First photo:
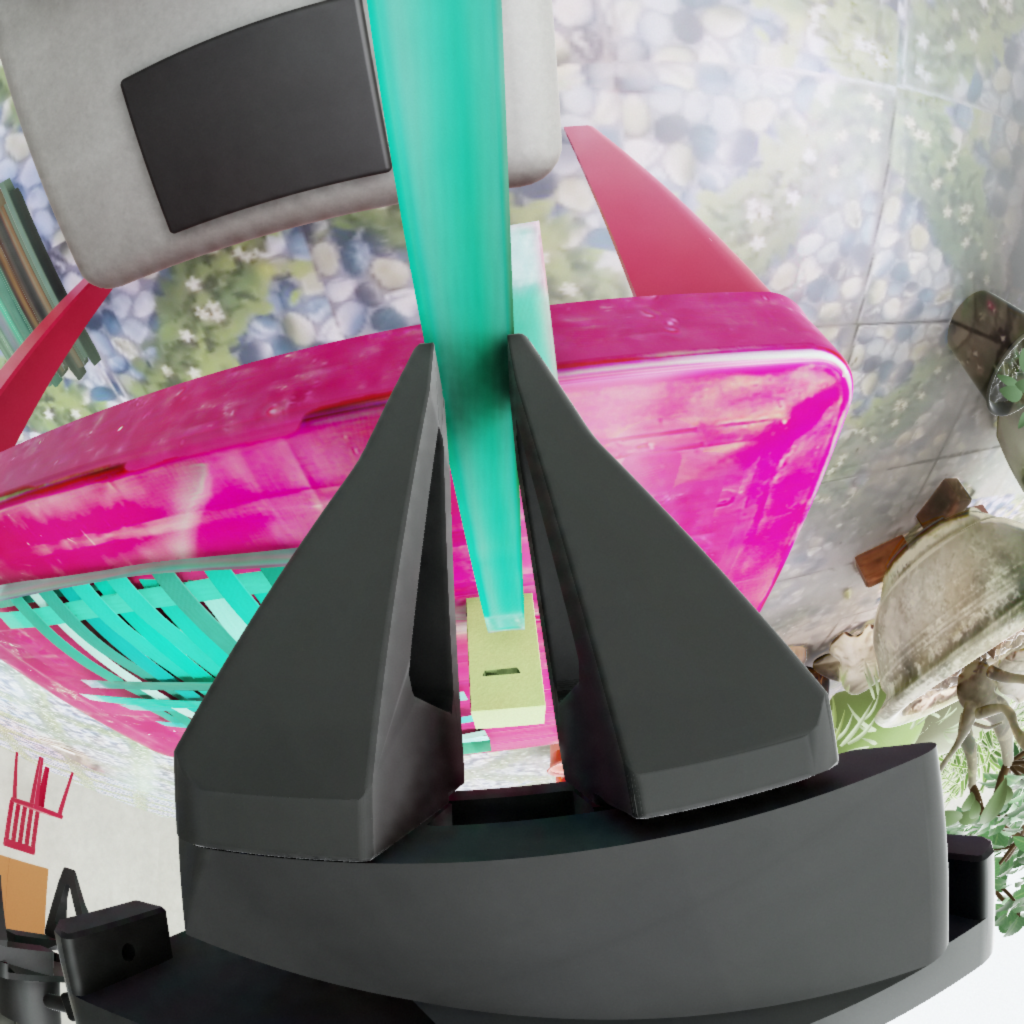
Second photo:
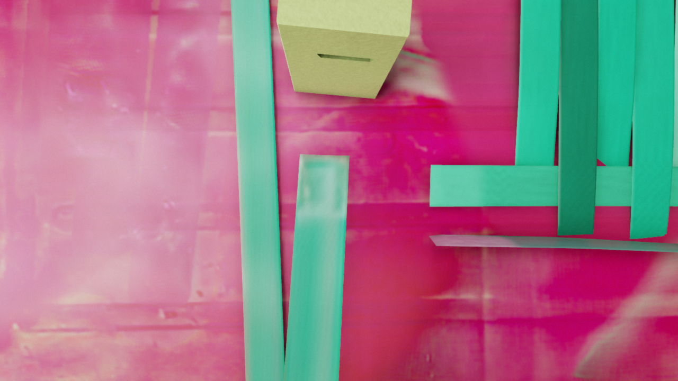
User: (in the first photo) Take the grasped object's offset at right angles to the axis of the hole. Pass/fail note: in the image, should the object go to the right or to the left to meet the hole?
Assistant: To the left
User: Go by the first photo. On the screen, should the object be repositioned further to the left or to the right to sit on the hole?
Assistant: It should be repositioned further to the left.
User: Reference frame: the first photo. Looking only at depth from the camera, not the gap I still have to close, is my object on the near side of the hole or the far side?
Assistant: It's on the far side.
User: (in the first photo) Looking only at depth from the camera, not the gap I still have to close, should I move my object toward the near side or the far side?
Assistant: Toward the near side.
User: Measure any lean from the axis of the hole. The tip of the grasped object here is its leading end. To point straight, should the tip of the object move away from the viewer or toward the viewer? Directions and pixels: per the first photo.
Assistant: toward
